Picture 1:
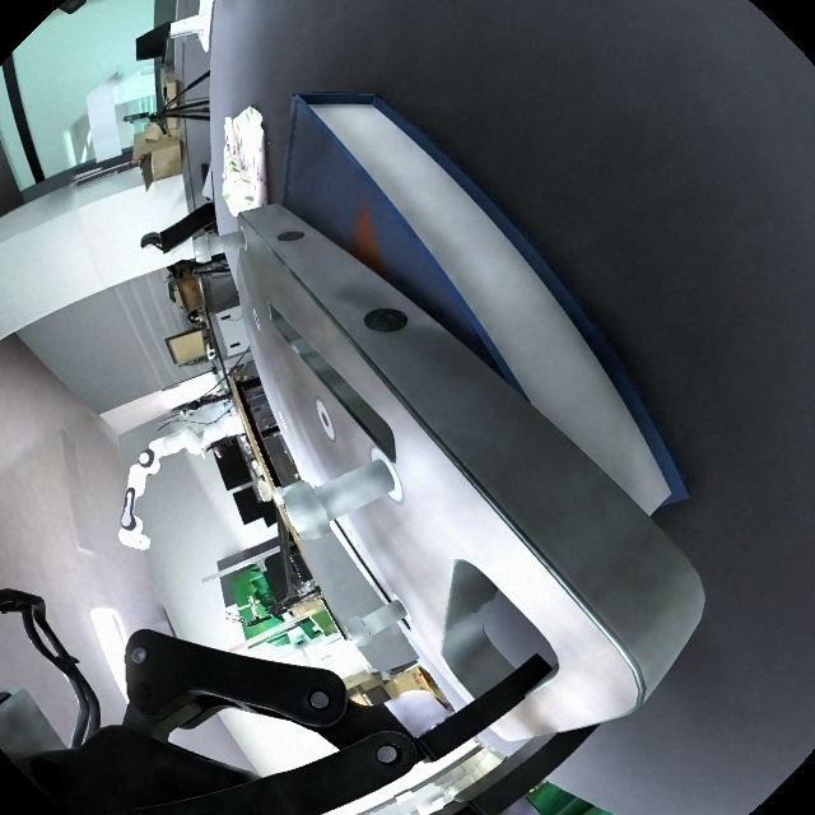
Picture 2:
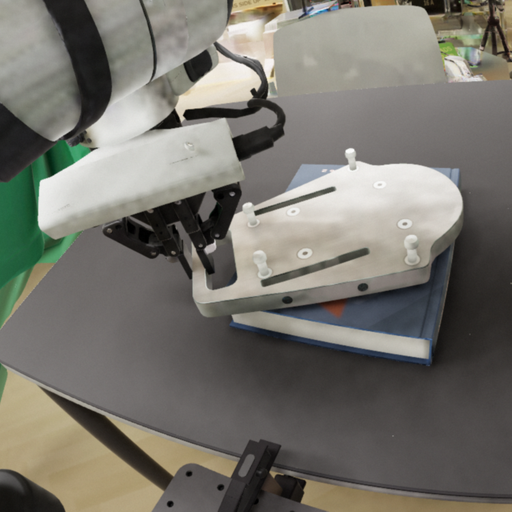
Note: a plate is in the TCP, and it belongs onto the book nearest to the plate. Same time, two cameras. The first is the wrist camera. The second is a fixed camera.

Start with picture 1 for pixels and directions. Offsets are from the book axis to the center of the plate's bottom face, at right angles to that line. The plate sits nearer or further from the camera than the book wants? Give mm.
Nearer, 21.8 mm.
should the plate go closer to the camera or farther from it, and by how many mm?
farther from the camera, 21.8 mm
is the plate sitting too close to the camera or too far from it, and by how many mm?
too close to the camera, 21.8 mm
